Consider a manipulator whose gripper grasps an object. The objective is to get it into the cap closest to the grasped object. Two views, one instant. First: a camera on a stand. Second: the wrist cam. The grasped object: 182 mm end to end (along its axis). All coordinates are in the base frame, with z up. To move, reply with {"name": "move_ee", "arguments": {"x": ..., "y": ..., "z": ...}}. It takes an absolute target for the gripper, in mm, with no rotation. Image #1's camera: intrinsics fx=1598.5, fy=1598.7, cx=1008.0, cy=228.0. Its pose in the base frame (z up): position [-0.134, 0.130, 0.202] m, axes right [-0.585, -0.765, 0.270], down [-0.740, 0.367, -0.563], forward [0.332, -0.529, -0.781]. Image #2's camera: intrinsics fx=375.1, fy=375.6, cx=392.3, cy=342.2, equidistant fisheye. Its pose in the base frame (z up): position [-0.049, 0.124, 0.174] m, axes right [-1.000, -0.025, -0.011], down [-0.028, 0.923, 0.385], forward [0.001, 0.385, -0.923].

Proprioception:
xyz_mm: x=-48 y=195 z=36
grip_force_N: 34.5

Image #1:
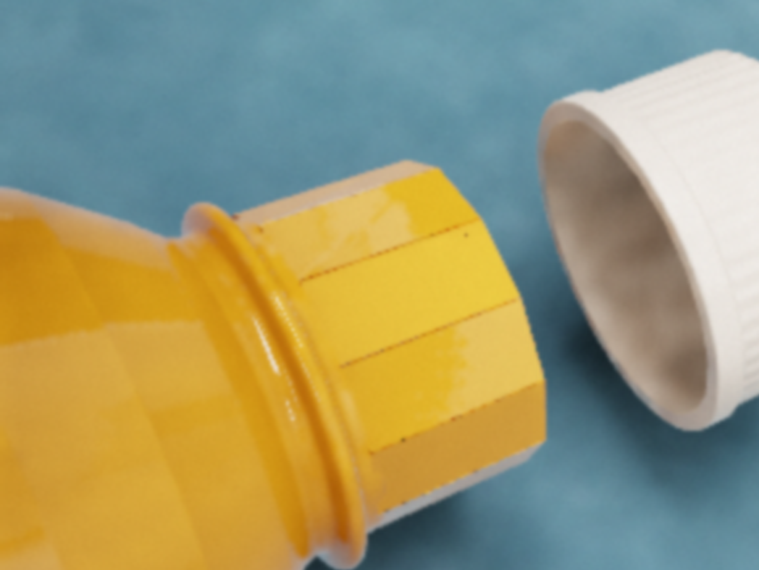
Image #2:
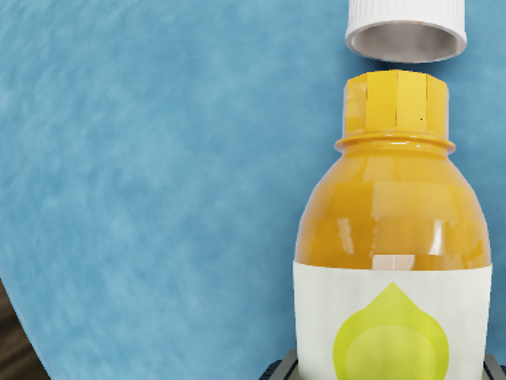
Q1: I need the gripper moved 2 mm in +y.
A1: {"name": "move_ee", "arguments": {"x": -48, "y": 197, "z": 36}}

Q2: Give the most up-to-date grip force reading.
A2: 34.5 N

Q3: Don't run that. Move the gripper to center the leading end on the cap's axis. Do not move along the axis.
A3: {"name": "move_ee", "arguments": {"x": -51, "y": 195, "z": 36}}
